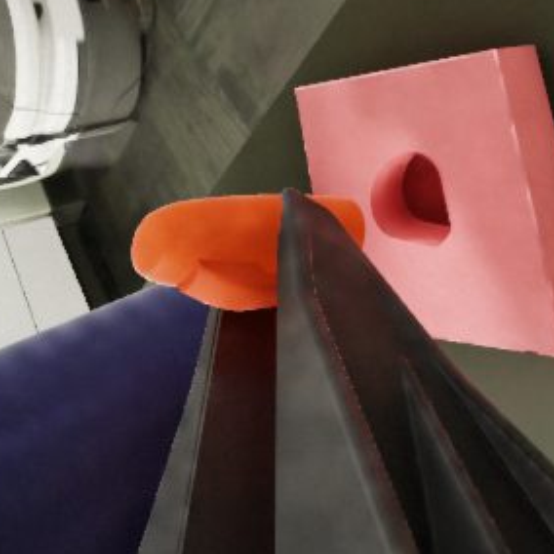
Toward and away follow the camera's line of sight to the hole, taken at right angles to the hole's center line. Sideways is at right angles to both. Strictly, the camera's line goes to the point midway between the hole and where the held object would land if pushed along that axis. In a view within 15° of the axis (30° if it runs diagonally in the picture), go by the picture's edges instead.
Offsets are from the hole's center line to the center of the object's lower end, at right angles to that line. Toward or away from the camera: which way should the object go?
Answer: Toward the camera

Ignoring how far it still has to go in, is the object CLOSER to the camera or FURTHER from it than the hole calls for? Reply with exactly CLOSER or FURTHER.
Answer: FURTHER

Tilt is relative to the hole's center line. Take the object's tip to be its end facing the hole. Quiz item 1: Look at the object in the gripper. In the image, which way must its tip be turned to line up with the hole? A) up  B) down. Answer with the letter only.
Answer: A

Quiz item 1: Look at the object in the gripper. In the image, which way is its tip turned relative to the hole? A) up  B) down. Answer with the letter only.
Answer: B

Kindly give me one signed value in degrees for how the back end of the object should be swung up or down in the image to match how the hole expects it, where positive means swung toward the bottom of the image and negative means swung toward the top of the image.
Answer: +15°

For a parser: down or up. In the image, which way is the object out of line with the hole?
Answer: down

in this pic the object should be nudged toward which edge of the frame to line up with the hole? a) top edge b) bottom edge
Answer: a
